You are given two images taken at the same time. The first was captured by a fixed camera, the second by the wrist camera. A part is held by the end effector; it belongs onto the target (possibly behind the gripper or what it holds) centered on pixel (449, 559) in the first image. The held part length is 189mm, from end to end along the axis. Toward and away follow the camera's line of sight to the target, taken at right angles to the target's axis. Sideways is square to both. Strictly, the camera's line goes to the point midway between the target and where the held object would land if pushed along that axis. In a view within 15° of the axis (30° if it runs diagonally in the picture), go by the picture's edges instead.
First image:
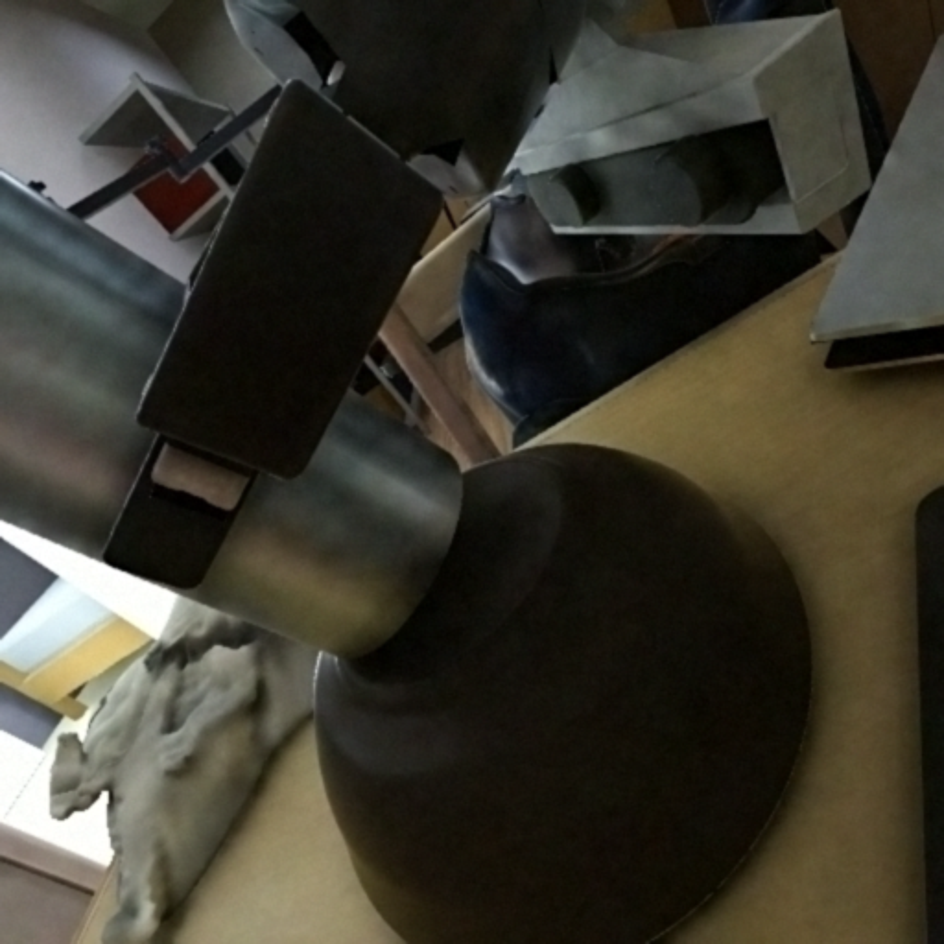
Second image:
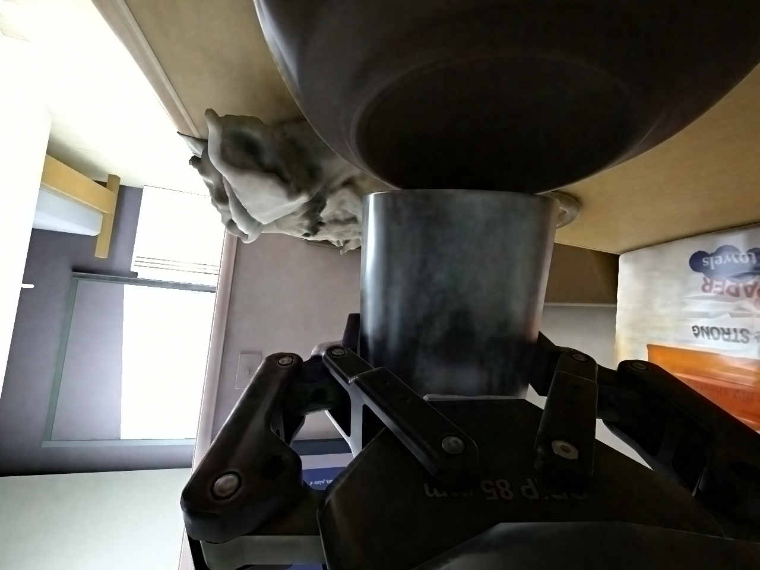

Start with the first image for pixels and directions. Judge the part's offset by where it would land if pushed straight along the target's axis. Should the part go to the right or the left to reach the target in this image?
The right
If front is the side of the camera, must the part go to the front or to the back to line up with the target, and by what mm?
To the front, 8.0 mm.
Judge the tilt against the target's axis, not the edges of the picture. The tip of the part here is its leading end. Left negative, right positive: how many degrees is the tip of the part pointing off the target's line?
15°
